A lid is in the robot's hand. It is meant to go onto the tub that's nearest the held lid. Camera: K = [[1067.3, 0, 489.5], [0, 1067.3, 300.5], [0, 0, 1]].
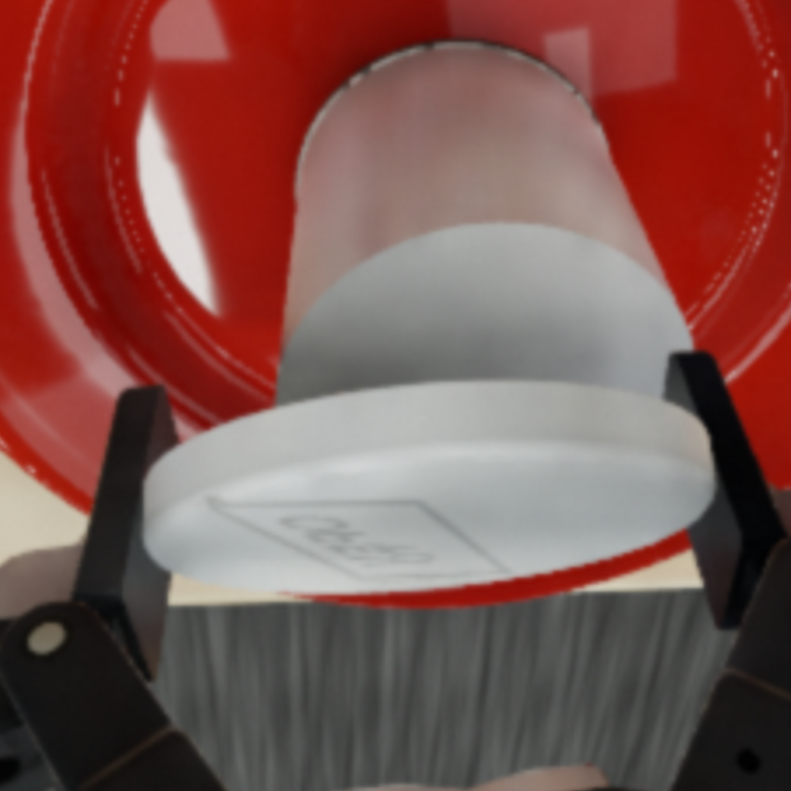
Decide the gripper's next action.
Tilt the lid's back end 31.8° to the near side, pivoting on its leading end. Shift the lid 1.04 cm right and 1.20 cm to the far side. Then slide it straight on.
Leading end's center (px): (432, 478)
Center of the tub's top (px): (489, 407)
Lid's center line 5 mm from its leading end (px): (435, 512)
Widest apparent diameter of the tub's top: 427 px
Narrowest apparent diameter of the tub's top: 331 px
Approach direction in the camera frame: [-0.11, -0.54, 0.83]
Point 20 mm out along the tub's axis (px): (503, 486)
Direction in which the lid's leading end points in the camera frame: [-0.10, -0.90, 0.42]
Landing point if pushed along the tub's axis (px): (422, 359)
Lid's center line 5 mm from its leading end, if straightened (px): (434, 502)
